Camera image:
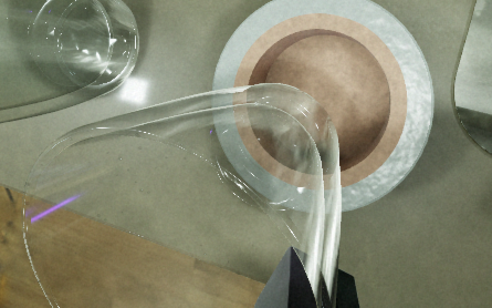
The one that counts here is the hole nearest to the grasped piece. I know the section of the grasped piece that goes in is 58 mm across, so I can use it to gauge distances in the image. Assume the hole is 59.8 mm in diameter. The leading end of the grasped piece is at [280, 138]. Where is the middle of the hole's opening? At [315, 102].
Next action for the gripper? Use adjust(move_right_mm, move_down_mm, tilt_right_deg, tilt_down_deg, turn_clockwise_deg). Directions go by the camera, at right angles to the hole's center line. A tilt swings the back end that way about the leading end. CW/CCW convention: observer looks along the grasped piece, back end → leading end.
adjust(12.0, -13.6, 7, -16, 0)
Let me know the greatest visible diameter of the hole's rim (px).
146 px
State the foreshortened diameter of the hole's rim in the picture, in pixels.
143 px
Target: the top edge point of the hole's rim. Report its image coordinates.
[315, 28]
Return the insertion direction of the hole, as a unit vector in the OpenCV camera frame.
[0.21, -0.03, 0.98]
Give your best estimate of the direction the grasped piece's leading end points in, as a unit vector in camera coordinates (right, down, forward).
[0.32, -0.31, 0.90]
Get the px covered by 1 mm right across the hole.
2.4
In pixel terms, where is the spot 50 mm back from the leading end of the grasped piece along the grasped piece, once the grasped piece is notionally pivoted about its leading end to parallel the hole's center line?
[232, 169]
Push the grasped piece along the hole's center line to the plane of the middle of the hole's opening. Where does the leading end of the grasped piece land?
[287, 134]
